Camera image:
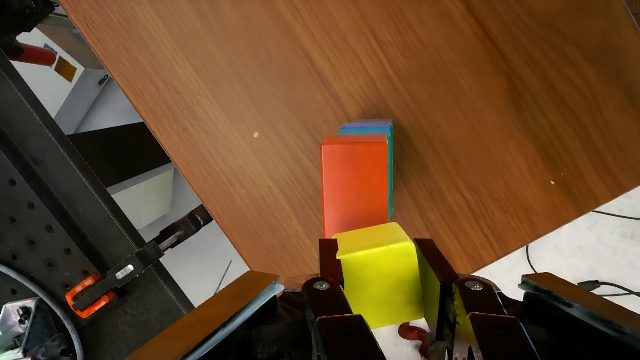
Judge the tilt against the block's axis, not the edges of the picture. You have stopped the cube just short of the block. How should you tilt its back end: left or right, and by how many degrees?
Left, 9°
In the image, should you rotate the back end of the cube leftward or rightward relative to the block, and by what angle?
Leftward, 9°
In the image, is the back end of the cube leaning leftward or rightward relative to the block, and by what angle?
Rightward, 9°
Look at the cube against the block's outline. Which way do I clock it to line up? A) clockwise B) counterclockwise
A
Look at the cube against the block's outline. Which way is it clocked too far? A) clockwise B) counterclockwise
B
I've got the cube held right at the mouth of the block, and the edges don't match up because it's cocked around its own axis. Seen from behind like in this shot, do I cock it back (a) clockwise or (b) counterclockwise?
a
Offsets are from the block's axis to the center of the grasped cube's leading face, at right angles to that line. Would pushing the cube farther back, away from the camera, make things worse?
Yes
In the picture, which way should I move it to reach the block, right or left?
left
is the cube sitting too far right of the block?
yes
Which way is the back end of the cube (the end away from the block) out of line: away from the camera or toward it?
Toward it
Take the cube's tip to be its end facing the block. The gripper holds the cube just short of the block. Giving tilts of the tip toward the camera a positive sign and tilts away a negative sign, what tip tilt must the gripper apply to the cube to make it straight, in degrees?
+6°
